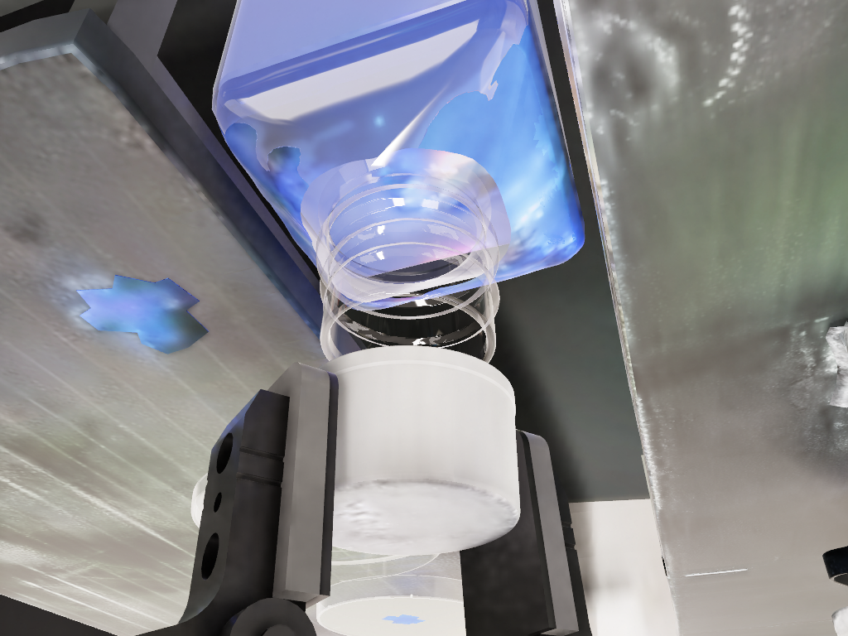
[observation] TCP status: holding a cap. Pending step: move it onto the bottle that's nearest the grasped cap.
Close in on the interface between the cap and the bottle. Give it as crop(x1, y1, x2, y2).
crop(200, 240, 590, 630)
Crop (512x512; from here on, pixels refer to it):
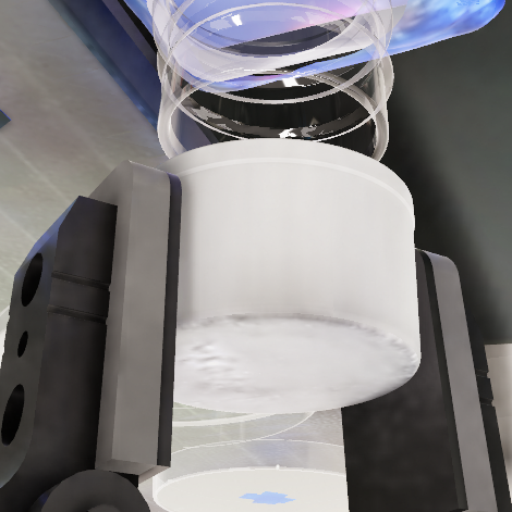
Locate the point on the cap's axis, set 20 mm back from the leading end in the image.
[270, 346]
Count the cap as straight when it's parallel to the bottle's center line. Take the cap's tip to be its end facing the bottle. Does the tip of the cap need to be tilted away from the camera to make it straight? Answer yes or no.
yes
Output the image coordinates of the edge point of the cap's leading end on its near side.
[271, 136]
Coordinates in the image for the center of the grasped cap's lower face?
[271, 212]
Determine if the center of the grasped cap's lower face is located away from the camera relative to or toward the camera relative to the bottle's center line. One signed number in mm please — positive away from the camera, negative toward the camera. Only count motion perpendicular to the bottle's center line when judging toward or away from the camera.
5.9
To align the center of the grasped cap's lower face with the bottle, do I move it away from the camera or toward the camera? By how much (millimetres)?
Toward, 5.9 mm
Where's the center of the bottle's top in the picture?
[272, 142]
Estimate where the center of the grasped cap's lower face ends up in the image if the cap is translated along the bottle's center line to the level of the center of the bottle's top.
[271, 165]
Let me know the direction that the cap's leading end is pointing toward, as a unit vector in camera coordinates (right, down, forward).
[-0.01, -0.82, 0.57]
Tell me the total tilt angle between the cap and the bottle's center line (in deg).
2 deg
